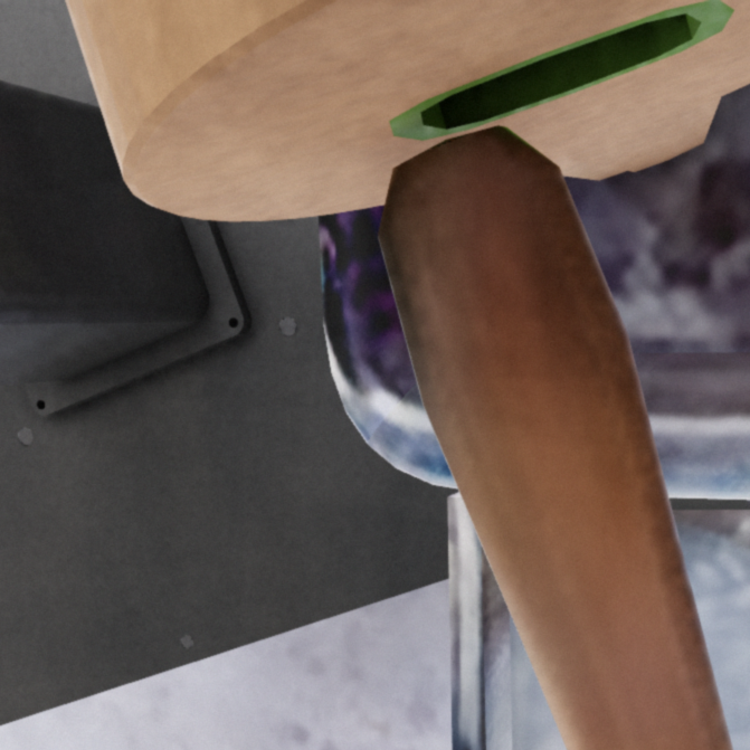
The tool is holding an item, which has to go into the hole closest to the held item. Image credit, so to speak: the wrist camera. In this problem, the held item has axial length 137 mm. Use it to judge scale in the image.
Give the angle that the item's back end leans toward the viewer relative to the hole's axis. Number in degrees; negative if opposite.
1
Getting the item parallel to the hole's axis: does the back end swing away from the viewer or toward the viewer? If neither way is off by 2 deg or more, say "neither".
neither
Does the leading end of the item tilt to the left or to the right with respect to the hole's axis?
left
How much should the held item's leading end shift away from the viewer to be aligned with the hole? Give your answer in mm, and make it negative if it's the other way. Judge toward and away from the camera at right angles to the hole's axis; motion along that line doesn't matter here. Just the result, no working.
-0.1
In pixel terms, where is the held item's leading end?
(445, 139)
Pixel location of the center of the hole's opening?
(558, 75)
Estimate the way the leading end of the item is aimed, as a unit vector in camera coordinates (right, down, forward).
[-0.32, -0.95, -0.05]
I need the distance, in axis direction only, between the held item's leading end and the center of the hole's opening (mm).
2.1
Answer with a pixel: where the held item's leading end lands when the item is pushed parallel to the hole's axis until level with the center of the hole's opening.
(438, 116)
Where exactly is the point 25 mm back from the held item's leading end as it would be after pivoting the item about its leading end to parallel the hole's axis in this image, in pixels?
(526, 407)
